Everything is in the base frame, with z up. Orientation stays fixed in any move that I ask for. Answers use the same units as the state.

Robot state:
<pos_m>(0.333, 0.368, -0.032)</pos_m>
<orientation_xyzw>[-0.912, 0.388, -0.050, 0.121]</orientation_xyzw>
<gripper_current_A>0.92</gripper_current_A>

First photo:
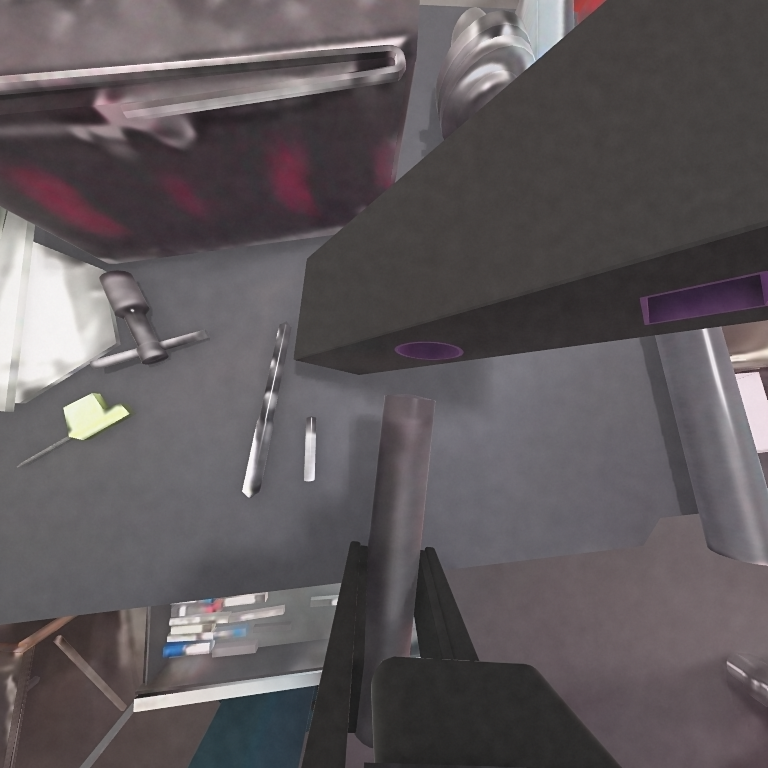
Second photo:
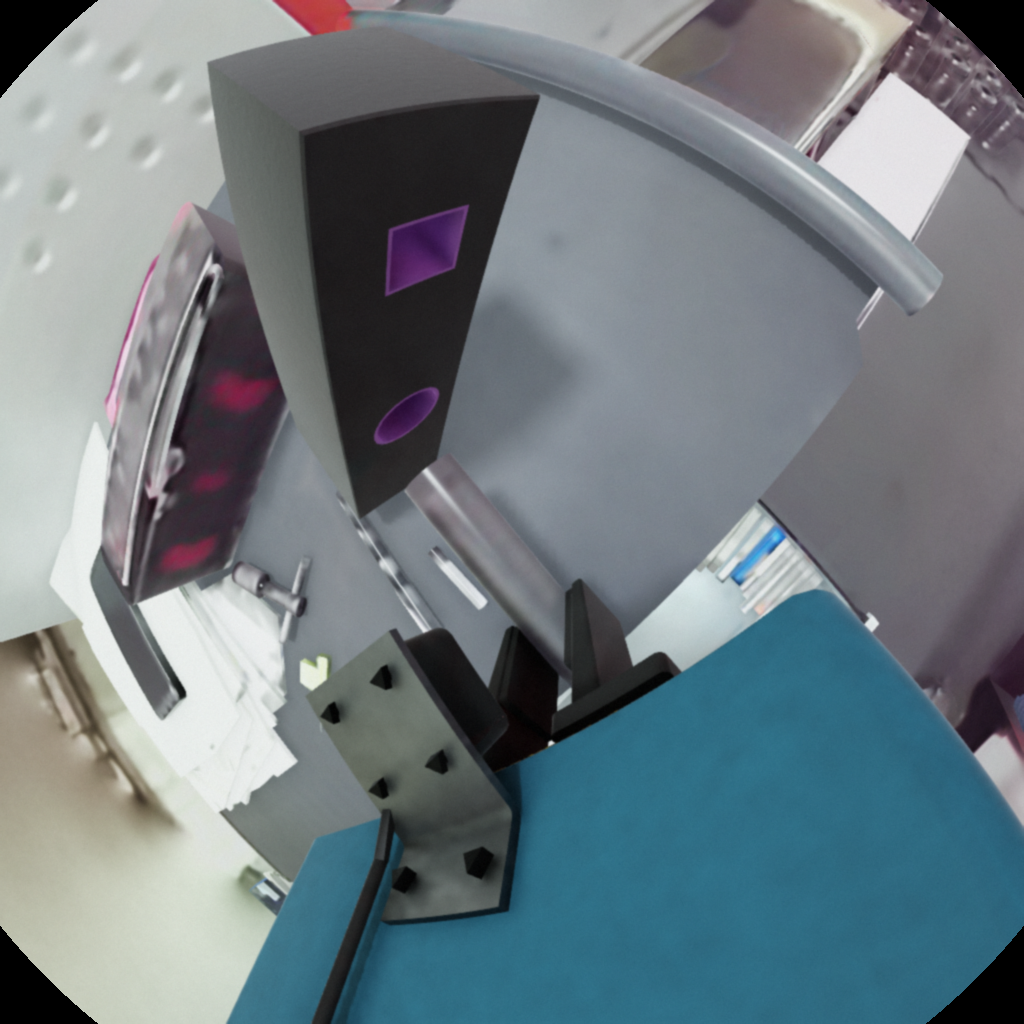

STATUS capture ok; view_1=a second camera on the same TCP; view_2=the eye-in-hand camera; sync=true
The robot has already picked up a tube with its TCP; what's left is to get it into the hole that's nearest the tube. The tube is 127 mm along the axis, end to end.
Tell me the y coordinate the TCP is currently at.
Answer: 0.368 m

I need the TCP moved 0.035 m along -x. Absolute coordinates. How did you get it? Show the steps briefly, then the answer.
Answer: Now at (0.333, 0.368, -0.032)
Move by (-0.035, 0.000, 0.000)
x: 0.333 - 0.035 = 0.298
y: 0.368 + 0.000 = 0.368
z: -0.032 + 0.000 = -0.032
Answer: (0.298, 0.368, -0.032)
